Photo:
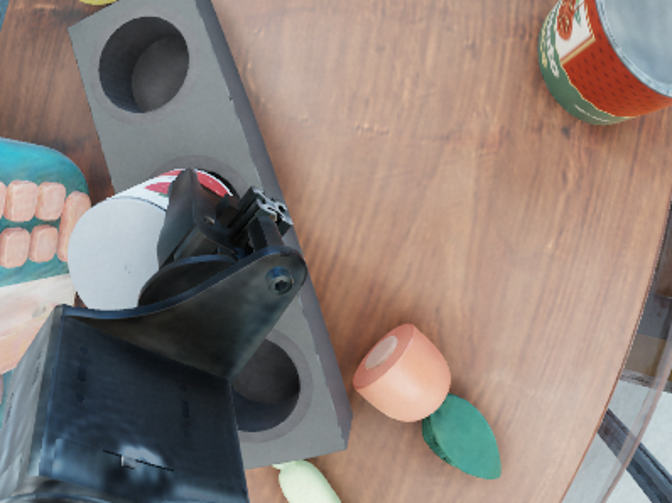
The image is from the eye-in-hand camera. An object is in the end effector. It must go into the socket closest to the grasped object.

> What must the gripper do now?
Tilt the object's tail end 11.6° up in the image, pivoting on its leading end. Move the object 2.0 mm away from the camera. Then slide it straight in.
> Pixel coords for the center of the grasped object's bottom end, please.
x=189, y=221
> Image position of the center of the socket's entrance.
x=193, y=221
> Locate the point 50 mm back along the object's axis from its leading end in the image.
x=141, y=259
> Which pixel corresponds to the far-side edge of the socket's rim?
x=145, y=228
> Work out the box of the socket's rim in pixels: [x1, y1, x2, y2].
[145, 168, 245, 274]
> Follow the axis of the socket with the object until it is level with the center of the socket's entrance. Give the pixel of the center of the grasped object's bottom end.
x=197, y=220
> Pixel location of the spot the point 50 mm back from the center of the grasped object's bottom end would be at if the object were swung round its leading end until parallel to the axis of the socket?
x=135, y=228
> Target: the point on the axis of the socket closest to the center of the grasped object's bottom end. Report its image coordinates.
x=184, y=222
